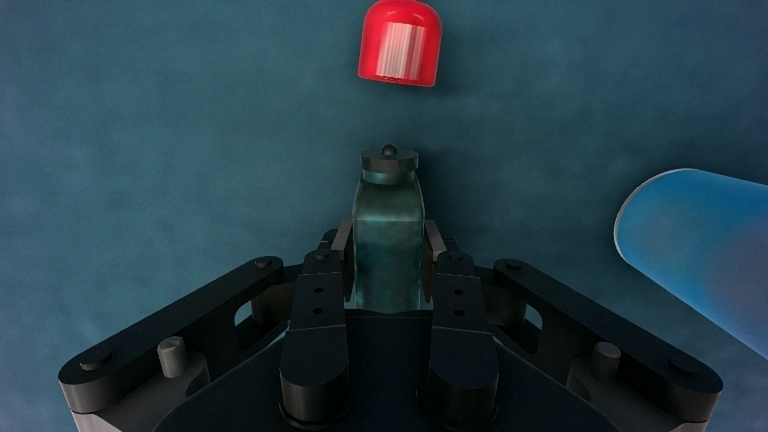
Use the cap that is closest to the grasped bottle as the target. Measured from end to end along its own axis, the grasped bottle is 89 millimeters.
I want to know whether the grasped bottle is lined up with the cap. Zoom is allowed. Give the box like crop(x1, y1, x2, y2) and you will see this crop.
crop(240, 30, 610, 400)
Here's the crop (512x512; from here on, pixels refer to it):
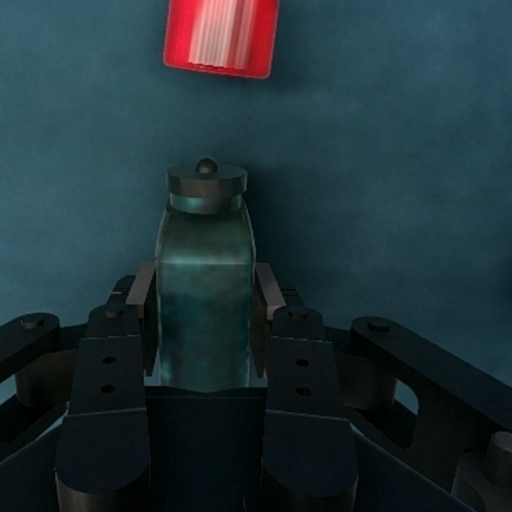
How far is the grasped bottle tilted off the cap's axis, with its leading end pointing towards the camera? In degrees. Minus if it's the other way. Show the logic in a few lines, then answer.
Leading end at [206, 157]
50 mm back along its center line: [204, 310]
If it were straight, that would be at [187, 308]
The difference has a component of 0.9 px closer to the camera
At about 1.5 px/mm, that's 0.9 / 1.5 = 0.6 mm
Its rear end leans asin(0.6 / 50) = 1° that way, so its leading end points farther from the camera
Answer: -1
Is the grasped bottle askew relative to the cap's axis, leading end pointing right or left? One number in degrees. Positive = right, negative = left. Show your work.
Leading end at [206, 157]
50 mm back along its center line: [204, 310]
If it were straight, that would be at [187, 308]
The difference has a component of 17.5 px right
At about 3.04 px/mm, that's 17.5 / 3.04 = 5.8 mm
Its rear end leans asin(5.8 / 50) = 7° that way, so its leading end points left
Answer: -7
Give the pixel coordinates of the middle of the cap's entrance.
[216, 71]
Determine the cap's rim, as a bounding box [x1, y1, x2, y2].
[170, 65, 261, 78]
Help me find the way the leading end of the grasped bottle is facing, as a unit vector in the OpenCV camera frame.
[0.01, -0.93, -0.38]
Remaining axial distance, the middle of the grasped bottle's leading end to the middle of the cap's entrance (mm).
23.1 mm
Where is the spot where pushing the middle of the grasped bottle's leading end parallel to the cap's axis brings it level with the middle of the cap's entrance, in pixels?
[217, 71]
